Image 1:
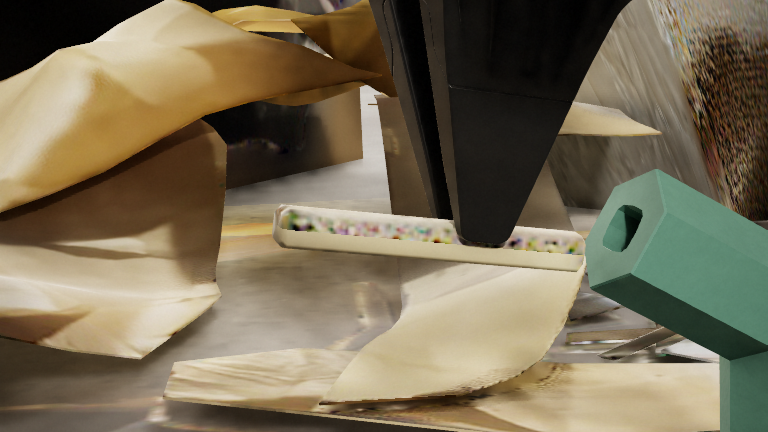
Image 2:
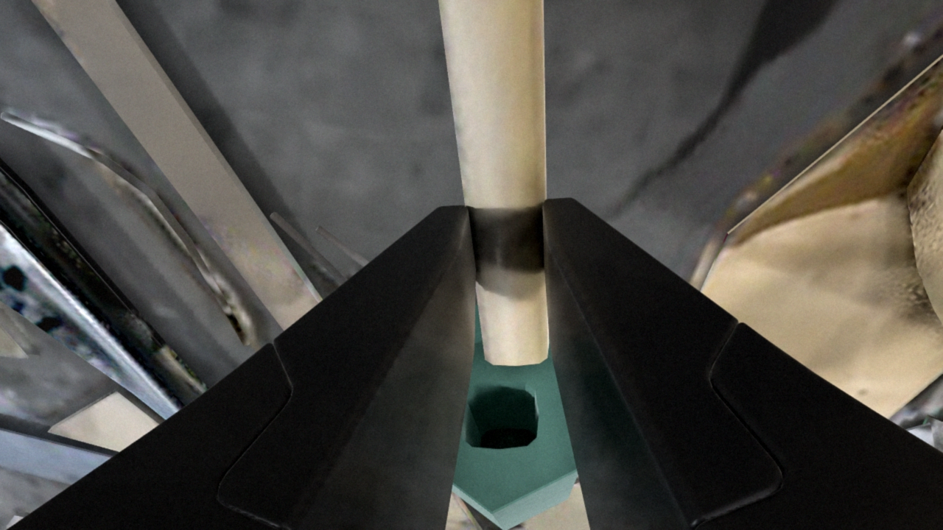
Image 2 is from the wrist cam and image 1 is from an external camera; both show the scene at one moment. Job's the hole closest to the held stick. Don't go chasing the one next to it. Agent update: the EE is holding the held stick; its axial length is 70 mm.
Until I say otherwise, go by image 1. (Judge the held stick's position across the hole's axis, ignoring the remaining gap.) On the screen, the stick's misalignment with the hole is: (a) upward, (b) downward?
(b) downward

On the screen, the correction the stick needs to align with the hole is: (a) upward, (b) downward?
(a) upward

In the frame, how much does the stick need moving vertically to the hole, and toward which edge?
9.5 mm, toward the top edge

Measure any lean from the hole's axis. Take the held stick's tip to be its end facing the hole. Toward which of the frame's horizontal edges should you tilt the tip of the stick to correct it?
Toward the bottom edge

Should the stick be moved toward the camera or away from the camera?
toward the camera
